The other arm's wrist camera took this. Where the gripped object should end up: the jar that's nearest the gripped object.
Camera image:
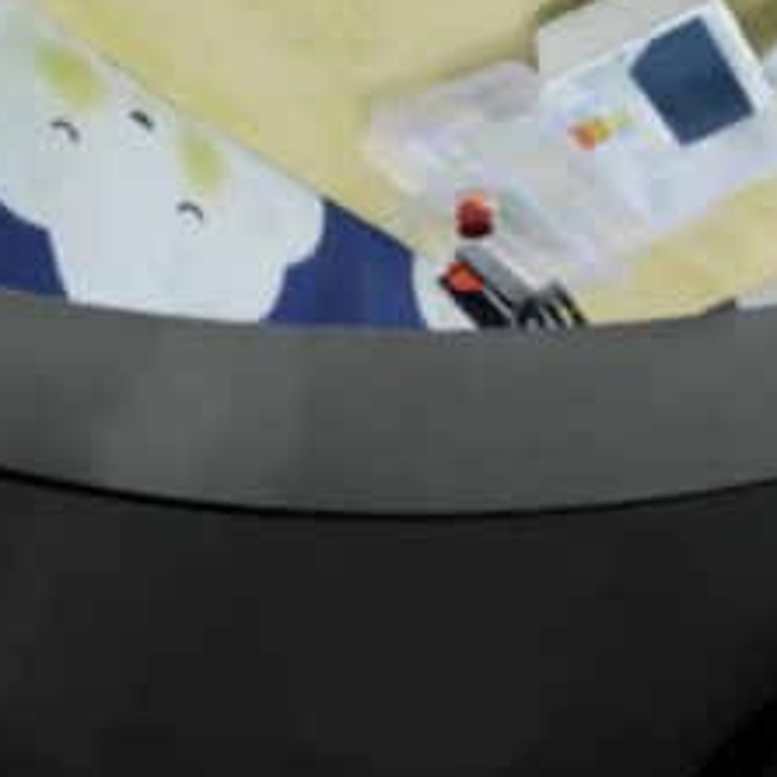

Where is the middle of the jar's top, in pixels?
(475, 230)
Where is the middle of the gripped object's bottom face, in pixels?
(469, 267)
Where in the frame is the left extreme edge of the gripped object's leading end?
(447, 270)
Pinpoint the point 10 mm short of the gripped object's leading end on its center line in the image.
(470, 278)
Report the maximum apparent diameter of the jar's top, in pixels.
37 px
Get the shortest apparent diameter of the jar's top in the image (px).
17 px
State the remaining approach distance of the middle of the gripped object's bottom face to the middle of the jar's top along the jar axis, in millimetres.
Hard to tell at this size: probably 11 to 88 mm. A closer look would help.
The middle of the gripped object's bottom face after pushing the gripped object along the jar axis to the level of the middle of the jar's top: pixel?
(467, 239)
